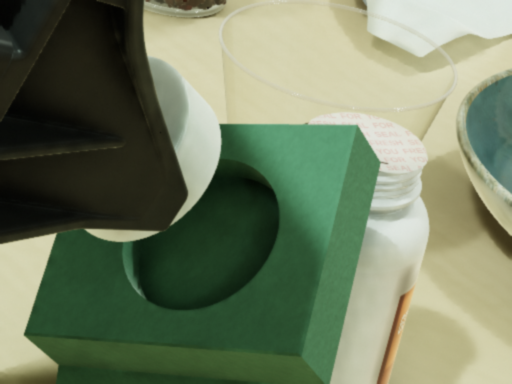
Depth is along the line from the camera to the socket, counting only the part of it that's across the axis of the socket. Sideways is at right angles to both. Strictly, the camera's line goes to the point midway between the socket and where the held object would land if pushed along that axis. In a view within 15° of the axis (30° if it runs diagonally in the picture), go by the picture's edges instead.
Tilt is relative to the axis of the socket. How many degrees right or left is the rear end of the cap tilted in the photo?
3° left.
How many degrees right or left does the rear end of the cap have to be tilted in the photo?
3° right.
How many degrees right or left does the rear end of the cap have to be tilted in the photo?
3° right.
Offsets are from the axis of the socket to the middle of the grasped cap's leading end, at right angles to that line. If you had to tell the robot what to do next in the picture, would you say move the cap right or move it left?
I'd say move it left.
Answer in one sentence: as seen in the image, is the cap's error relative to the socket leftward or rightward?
Its error is rightward.
